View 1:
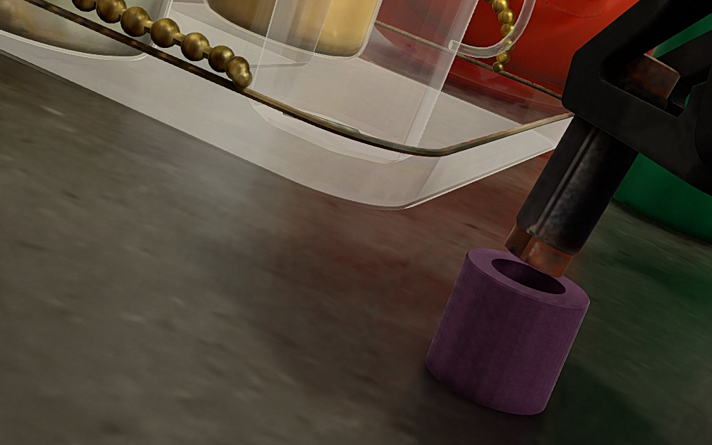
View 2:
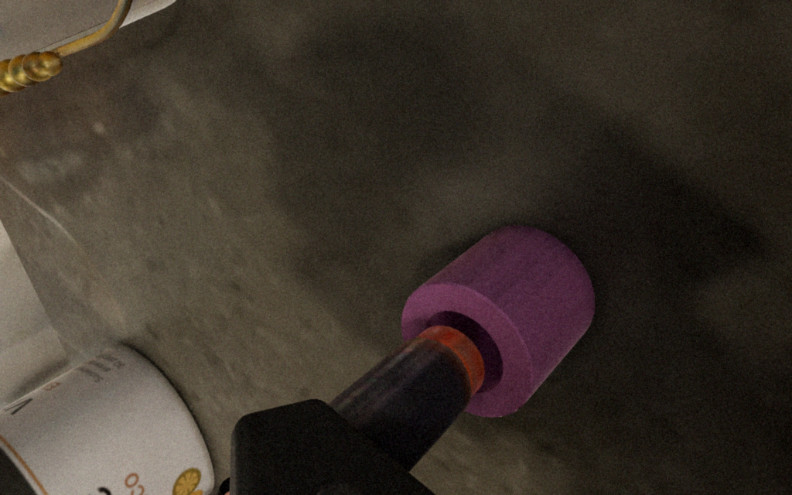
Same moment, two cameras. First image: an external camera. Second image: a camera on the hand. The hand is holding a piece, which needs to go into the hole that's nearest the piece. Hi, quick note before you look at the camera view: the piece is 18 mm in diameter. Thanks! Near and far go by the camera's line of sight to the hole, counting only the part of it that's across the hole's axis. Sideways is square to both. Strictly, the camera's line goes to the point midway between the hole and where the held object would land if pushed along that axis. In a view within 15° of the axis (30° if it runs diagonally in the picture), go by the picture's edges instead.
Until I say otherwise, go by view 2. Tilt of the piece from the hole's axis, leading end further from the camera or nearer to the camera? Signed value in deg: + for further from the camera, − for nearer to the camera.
9

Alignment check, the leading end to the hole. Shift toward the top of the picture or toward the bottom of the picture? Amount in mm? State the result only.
0 mm
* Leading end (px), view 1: (531, 261)
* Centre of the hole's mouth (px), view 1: (528, 276)
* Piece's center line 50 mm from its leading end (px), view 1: (634, 85)
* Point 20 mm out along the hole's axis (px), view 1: (558, 203)
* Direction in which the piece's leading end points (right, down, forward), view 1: [-0.47, 0.86, 0.20]
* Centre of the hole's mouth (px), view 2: (461, 352)
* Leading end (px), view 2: (449, 360)
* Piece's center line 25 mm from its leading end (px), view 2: (383, 423)
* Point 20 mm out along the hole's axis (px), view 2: (404, 406)
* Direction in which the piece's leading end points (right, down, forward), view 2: [0.54, -0.32, 0.78]
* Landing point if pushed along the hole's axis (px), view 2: (459, 351)
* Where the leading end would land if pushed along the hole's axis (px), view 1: (526, 275)

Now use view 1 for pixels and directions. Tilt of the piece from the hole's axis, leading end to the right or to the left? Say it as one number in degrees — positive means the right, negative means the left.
-8

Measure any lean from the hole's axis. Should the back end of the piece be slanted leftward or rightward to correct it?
It should be slanted leftward.

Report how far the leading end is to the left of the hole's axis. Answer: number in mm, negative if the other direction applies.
1

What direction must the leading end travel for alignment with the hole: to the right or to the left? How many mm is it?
Right, 1 mm
